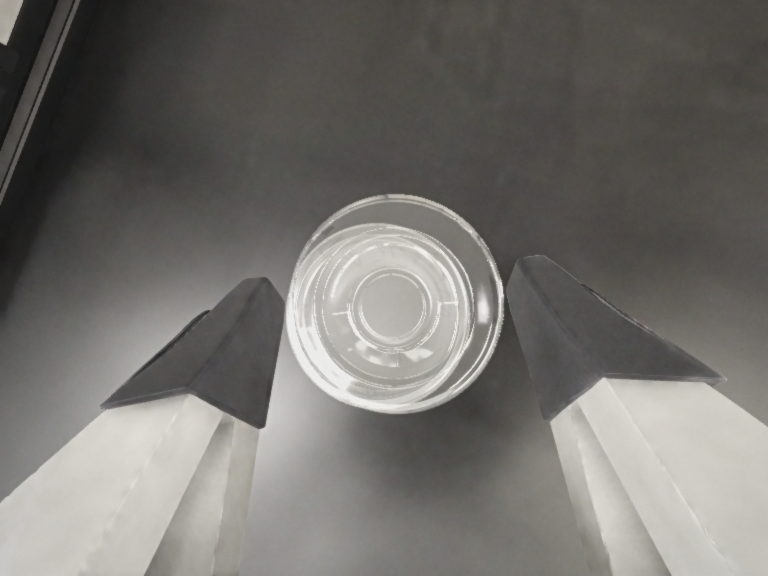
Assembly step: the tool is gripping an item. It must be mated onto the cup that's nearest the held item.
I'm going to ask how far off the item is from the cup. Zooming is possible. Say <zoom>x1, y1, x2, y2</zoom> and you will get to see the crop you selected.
<zoom>160, 110, 530, 480</zoom>
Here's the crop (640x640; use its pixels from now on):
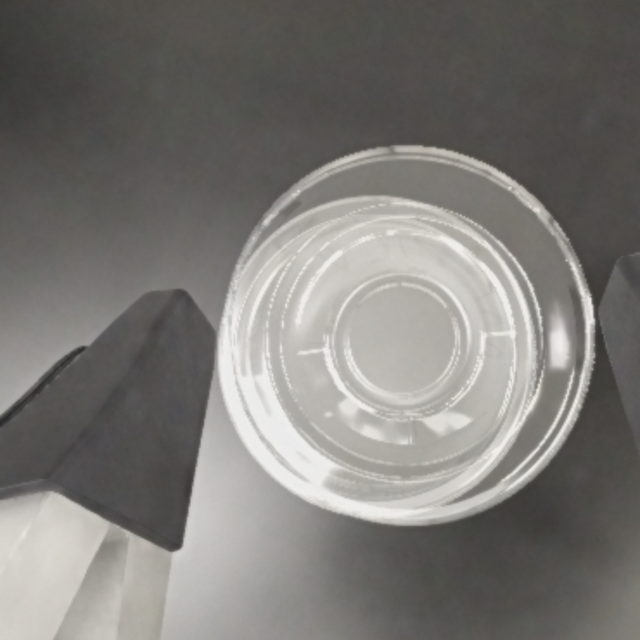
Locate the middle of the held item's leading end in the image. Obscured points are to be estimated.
(404, 336)
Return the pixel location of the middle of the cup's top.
(370, 358)
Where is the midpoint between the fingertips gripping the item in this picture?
(402, 320)
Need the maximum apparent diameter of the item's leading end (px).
378 px
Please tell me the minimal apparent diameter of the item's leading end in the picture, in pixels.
368 px
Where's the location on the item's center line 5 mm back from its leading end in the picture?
(402, 339)
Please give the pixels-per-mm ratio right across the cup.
7.3
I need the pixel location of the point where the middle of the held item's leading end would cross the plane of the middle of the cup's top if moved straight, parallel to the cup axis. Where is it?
(407, 334)
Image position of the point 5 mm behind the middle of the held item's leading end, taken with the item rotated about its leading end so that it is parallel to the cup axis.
(399, 339)
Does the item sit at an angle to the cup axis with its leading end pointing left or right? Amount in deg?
left, 3°
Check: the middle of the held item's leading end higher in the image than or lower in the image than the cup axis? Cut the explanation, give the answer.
higher
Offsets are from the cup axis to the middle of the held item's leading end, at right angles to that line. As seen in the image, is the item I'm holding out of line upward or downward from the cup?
upward
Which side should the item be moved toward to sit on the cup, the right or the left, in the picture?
left
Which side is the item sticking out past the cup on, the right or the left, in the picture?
right
